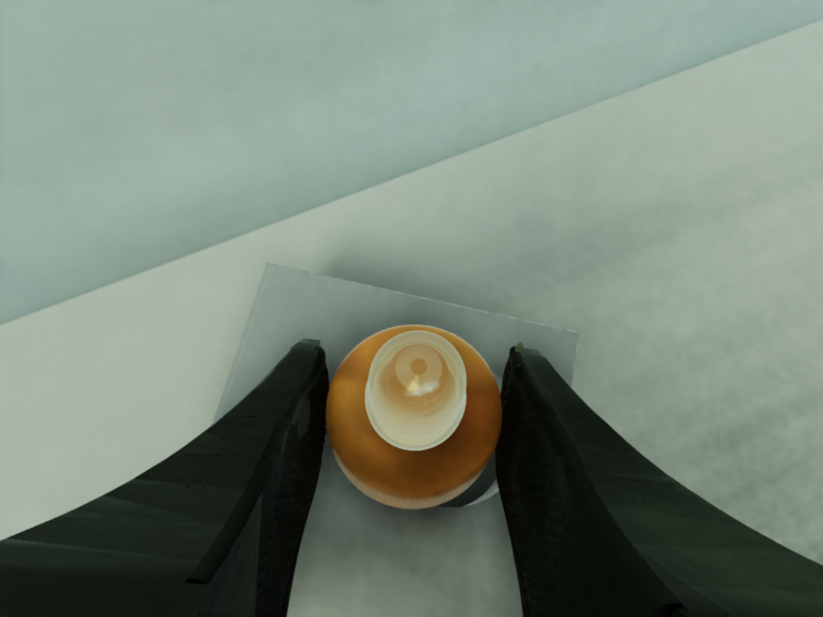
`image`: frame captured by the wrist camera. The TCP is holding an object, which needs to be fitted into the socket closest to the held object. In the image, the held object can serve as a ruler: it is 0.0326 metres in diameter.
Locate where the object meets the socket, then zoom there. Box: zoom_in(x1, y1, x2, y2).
zoom_in(210, 277, 550, 617)
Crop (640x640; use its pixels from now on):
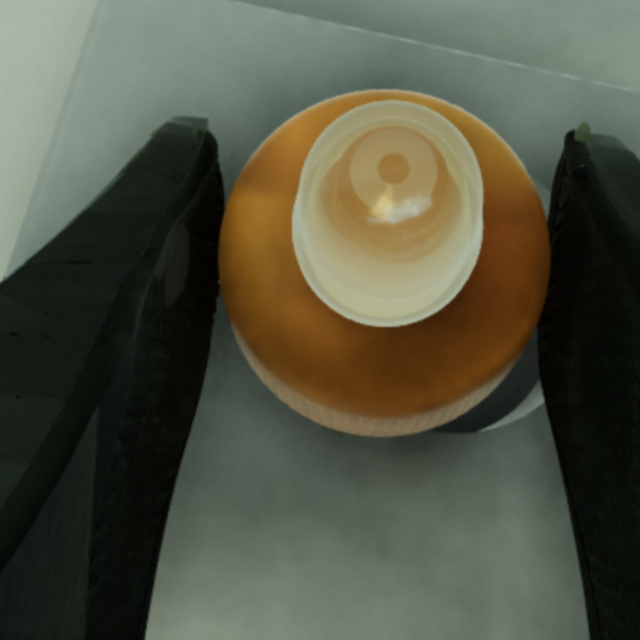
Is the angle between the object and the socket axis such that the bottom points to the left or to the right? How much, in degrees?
right, 1 degree
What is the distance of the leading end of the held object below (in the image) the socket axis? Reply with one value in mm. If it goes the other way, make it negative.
+1.1
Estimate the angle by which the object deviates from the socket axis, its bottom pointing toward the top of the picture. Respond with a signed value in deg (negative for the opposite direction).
-1
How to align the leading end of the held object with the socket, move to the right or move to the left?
right
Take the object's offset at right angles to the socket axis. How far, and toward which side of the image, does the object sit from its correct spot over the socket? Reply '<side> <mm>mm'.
left 9.1mm
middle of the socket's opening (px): (454, 286)
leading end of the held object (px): (381, 273)
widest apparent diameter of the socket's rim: 284 px
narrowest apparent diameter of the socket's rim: 275 px
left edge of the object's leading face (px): (225, 273)
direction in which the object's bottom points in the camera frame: [-0.01, 0.35, 0.94]
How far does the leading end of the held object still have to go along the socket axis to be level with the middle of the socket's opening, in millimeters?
Can't tell exactly when looking along the axis: roughly 10 to 25 mm. A side view would settle it.
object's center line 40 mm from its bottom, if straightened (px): (393, 187)
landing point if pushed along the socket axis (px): (378, 295)
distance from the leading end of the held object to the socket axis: 9.2 mm
